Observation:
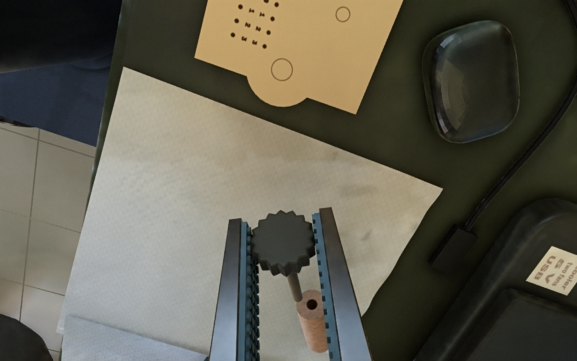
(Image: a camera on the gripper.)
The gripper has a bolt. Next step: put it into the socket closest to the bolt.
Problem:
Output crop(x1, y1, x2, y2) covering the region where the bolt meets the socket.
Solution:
crop(260, 250, 360, 350)
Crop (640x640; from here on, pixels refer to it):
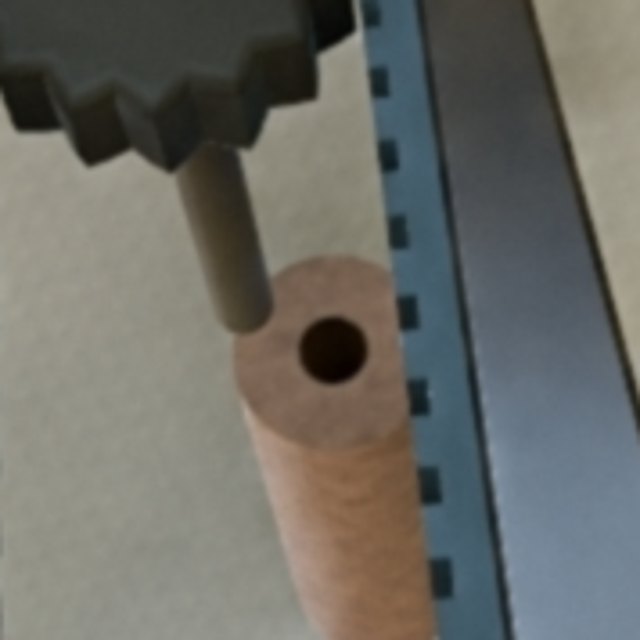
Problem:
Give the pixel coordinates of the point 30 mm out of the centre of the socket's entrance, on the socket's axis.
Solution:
[299, 192]
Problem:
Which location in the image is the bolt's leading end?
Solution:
[244, 306]
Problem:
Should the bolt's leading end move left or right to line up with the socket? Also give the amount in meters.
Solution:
right, 0.0062 m
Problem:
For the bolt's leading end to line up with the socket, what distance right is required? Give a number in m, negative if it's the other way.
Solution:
0.0062
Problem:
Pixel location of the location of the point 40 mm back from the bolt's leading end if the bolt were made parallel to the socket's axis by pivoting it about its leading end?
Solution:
[174, 48]
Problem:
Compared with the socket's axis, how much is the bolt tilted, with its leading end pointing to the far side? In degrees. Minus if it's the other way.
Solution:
3
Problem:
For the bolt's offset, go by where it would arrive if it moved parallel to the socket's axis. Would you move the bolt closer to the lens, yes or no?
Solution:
No
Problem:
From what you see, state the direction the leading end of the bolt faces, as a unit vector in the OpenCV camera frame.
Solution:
[0.12, 0.62, 0.78]
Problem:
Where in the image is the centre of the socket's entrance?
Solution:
[332, 350]
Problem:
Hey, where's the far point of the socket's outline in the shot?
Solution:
[325, 318]
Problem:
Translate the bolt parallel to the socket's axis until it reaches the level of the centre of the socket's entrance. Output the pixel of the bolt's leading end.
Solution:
[276, 426]
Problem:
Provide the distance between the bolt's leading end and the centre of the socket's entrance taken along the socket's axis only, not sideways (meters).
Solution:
0.0244 m
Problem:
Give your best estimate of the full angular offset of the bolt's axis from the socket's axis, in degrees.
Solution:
3 deg
